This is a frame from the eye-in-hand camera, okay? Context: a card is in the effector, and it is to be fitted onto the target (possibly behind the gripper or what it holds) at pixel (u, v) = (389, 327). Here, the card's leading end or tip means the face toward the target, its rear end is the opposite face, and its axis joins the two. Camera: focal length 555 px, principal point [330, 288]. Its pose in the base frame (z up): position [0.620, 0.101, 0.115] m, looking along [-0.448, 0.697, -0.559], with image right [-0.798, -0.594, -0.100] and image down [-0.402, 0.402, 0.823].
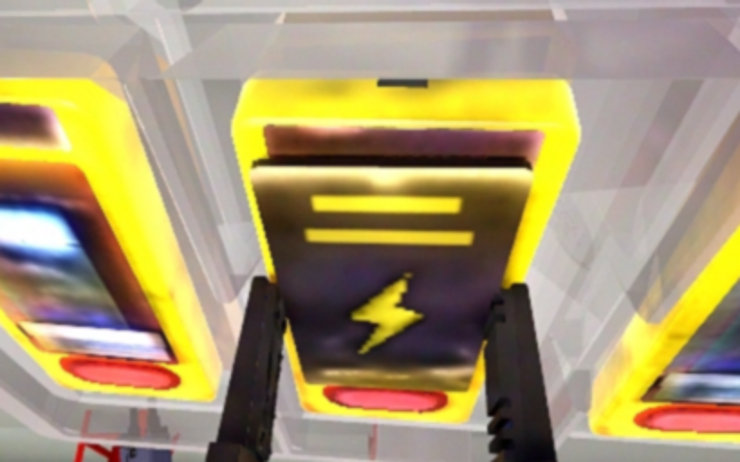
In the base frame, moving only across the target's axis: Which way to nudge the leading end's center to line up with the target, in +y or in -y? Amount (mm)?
+y, 10.2 mm
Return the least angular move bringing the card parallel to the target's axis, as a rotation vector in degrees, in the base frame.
[0, 1, 0]
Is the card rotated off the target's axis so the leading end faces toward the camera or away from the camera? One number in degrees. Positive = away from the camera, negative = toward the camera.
-0.2
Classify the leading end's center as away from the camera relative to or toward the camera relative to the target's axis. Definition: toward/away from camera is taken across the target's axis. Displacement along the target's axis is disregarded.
Toward
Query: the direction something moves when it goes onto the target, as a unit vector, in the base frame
[0.00, 0.00, -1.00]
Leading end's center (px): [386, 302]
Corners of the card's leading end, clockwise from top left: [248, 158], [535, 159], [467, 386], [306, 378]
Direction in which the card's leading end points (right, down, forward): [0.09, -0.83, 0.56]
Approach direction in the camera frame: [0.10, -0.82, 0.56]
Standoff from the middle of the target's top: 1.5 mm
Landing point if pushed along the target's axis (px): [386, 296]
